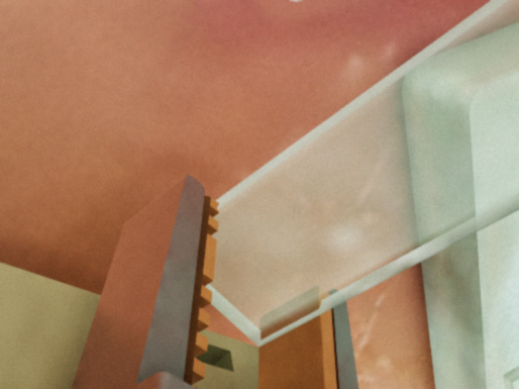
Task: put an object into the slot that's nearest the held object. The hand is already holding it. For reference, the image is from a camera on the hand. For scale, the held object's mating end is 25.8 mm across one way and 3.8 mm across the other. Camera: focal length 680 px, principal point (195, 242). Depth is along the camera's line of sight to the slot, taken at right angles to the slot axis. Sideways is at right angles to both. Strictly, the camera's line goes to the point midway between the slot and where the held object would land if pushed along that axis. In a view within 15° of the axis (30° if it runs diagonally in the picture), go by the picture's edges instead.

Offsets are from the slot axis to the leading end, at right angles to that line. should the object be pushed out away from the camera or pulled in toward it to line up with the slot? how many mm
pushed out away from the camera, 2 mm
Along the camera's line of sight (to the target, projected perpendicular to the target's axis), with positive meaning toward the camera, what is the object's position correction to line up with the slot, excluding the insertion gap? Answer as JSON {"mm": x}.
{"mm": -2}
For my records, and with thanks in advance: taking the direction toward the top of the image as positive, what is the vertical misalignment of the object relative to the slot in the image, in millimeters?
+2 mm
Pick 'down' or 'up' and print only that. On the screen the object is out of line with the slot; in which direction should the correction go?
down
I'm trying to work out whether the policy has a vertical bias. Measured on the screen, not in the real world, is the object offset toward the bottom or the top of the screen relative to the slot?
Top
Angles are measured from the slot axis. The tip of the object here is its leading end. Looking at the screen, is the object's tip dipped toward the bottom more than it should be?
No
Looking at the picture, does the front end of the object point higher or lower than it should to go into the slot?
higher
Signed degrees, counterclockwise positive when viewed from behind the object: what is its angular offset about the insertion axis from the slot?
-21
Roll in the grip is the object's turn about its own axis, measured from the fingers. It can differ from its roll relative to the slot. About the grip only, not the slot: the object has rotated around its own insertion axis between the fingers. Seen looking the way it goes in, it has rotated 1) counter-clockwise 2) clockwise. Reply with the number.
2
